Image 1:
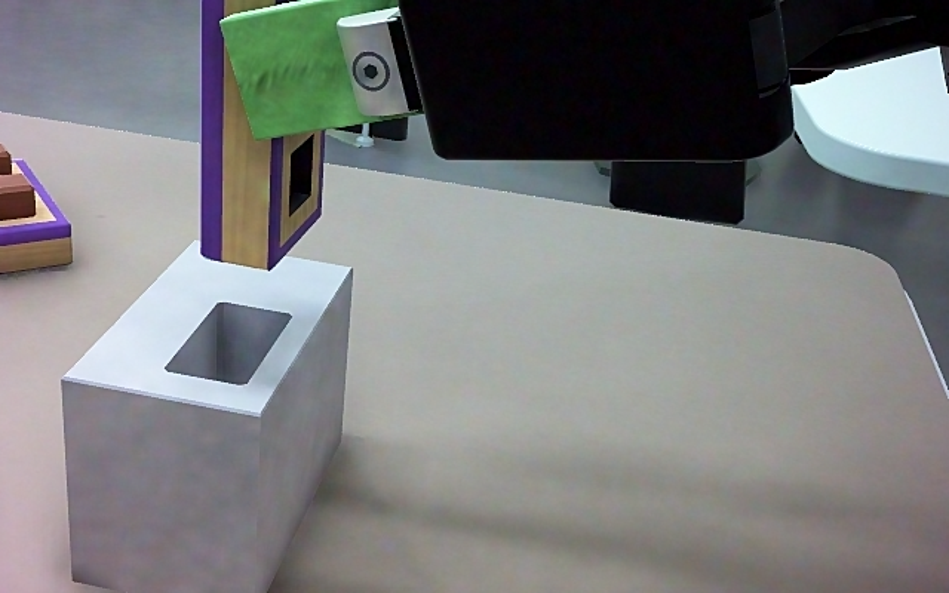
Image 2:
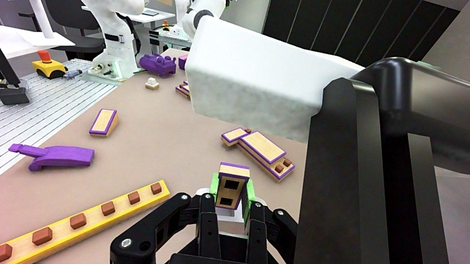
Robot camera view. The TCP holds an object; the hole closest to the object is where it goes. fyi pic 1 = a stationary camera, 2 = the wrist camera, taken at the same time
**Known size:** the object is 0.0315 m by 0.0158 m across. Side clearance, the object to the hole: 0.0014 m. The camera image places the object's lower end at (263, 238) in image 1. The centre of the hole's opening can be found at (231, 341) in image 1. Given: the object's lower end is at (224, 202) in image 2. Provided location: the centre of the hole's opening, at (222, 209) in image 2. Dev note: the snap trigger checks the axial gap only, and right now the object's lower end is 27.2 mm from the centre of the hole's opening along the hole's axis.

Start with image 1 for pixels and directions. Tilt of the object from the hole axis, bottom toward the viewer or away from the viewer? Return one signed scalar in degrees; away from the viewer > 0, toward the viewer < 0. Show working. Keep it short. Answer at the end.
If it were straight, the object would be seen about 65° from end-on
It's seen about 66° from end-on
Its back end leans 66 - 65 = 1° away from the viewer, so its bottom points toward the viewer
So: -1
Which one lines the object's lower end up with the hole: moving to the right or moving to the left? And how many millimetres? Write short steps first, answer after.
Bottom at (263, 238), hole at (231, 341)
Gap along the axis ≈ 27.2 mm
Pushed straight in, it lands at (259, 348)
Its miss has a component of 28.6 px to the right
Scale that way ≈ 4.53 px/mm
Offset = 28.6 / 4.53 = 6.3 mm
So: left, 6.3 mm
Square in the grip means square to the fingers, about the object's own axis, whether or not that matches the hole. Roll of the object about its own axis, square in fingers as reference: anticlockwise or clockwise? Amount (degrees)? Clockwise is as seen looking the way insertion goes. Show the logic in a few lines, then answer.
Across its bottom, its midline runs from (228, 231) to (298, 244)
Square in the fingers, that would run from (228, 231) to (298, 245)
So it's rolled about 1° anticlockwise
So: anticlockwise, 1°
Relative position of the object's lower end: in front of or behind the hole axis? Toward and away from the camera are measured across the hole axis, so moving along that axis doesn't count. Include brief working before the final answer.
Image 1: bottom at (263, 238), hole at (231, 341)
Image 2: bottom at (224, 202), hole at (222, 209)
Let g be the gap along the axis, d the offset away from image 1's camera, and s the offset to the right in image 1
s ≈ 6.3 mm
In image 1 it looks 22.0 mm out along the axis: 0.87 g + 0.5 d - 0.01 s = 22.0
In image 2 it looks 0.6 mm across the axis (right is positive): 0.86 d + 0.51 s = 0.6
Solving: g = 27.1 mm, d = -3.0 mm
So: in front
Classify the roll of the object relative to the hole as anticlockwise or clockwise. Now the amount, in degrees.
clockwise, 3°
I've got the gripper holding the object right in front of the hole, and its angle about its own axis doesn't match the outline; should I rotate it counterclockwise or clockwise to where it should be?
Rotate it 3° counterclockwise.
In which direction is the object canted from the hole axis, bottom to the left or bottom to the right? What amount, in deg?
0°
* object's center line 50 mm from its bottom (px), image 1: (269, 4)
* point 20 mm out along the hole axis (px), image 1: (233, 261)
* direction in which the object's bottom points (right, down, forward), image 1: [-0.10, 0.89, 0.44]
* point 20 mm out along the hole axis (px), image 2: (224, 201)
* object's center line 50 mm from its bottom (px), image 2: (232, 177)
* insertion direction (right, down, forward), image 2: [-0.20, 0.79, 0.59]
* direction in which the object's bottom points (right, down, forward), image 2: [-0.21, 0.79, 0.58]
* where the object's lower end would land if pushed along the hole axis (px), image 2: (221, 213)
